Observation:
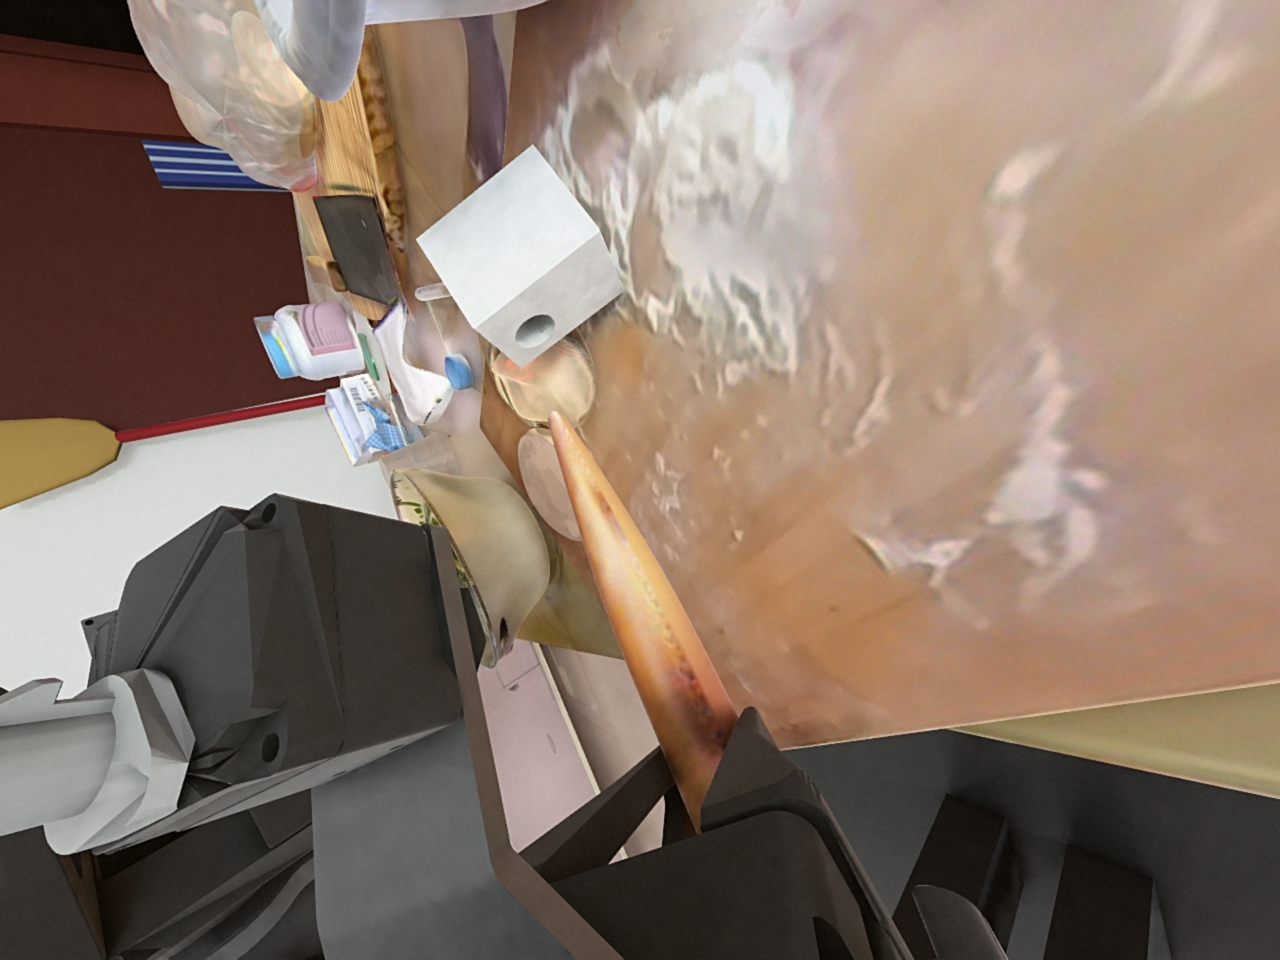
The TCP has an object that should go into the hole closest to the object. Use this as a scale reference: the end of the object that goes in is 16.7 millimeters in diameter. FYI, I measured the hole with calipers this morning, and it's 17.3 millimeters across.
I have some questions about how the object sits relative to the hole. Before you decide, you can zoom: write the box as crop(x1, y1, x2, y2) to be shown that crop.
crop(430, 240, 690, 500)
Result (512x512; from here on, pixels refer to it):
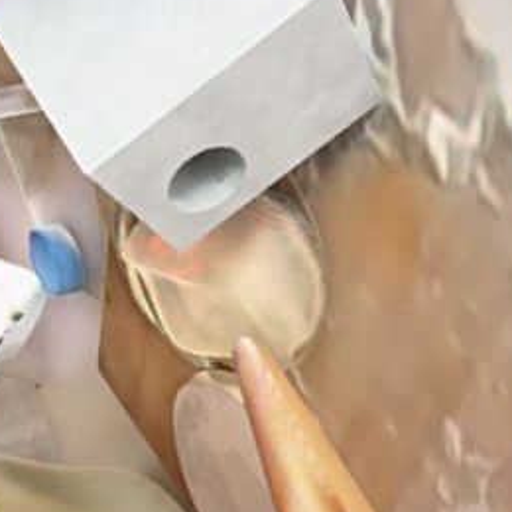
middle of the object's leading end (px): (243, 341)
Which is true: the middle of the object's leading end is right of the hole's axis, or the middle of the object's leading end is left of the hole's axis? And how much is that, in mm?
11.7 mm left
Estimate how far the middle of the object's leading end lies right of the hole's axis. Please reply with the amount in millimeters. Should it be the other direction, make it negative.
-11.7
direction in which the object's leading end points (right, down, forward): [-0.43, -0.88, 0.22]
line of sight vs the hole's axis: 55°
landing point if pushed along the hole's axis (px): (155, 208)
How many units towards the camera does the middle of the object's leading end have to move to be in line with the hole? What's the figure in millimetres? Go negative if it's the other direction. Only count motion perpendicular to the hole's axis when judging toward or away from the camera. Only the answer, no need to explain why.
-1.6
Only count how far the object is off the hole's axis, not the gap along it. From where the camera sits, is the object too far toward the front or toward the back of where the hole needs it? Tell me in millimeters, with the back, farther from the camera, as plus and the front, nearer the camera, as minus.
-1.6 mm
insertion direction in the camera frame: [-0.55, -0.80, 0.22]
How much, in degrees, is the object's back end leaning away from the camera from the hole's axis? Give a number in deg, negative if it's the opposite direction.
1
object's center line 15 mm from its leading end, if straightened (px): (284, 403)
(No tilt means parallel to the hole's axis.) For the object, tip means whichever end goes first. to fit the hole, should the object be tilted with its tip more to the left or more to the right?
left
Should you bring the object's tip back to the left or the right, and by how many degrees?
The left, 8°
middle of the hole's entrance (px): (207, 180)
